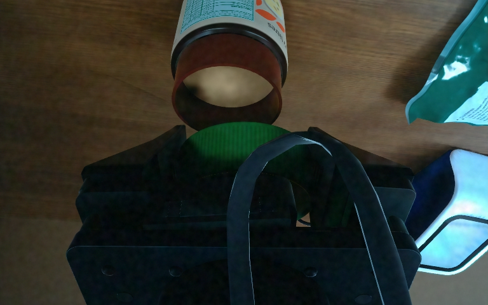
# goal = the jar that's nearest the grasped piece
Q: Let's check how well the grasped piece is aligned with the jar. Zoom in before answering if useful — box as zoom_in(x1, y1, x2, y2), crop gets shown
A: zoom_in(90, 0, 370, 280)
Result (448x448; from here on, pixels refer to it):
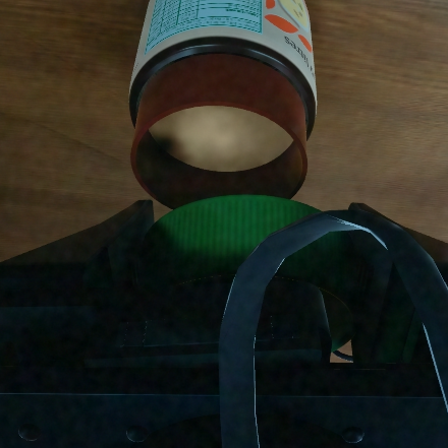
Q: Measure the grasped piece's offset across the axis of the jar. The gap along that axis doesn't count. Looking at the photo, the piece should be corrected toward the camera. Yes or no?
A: Yes
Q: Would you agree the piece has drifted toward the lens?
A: No
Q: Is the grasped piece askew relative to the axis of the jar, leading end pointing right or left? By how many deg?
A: 1° left
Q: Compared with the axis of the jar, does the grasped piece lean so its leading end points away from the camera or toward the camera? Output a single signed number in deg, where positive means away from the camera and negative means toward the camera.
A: -1
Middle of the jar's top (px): (219, 168)
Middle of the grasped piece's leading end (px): (248, 259)
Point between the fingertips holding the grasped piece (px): (249, 223)
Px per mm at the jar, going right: 3.0
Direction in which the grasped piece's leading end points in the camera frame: [0.02, -0.84, 0.55]
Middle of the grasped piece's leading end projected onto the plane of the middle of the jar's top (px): (249, 188)
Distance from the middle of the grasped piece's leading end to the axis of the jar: 14.7 mm
